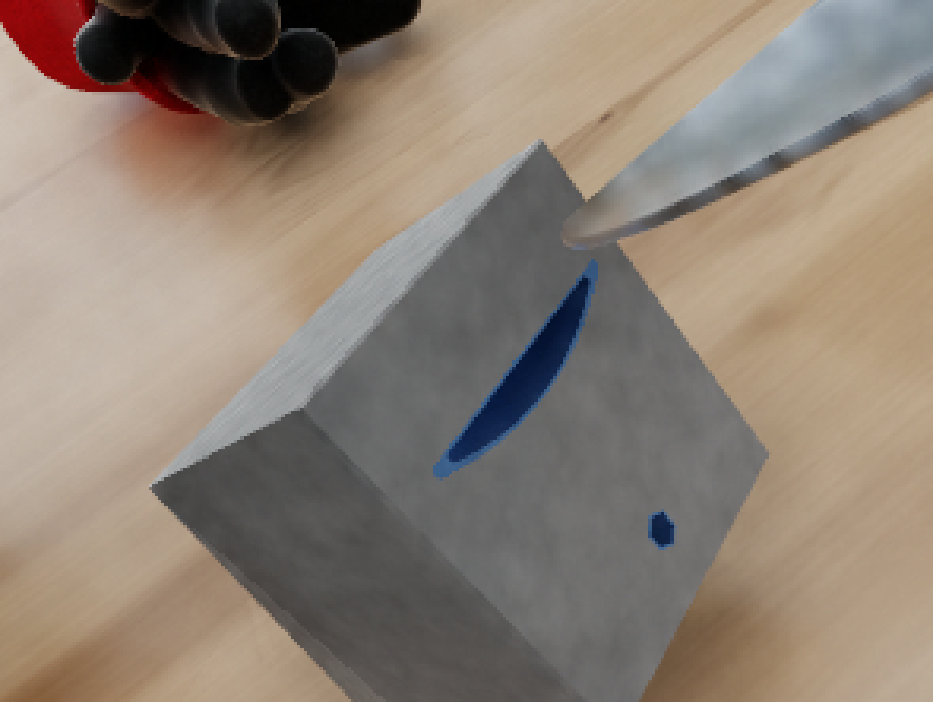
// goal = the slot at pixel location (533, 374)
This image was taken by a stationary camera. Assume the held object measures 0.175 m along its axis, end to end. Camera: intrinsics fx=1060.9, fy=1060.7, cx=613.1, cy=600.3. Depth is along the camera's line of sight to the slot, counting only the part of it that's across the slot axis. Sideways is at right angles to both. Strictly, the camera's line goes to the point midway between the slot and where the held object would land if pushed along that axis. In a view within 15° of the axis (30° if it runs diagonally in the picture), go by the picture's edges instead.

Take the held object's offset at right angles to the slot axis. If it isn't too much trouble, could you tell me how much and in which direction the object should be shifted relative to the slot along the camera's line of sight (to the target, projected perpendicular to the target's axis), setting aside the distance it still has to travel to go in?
16 mm away from the camera
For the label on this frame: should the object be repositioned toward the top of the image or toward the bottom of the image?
Bottom
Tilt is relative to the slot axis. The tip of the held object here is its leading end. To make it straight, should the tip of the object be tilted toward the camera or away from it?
The tip should be tilted 2° toward the camera.
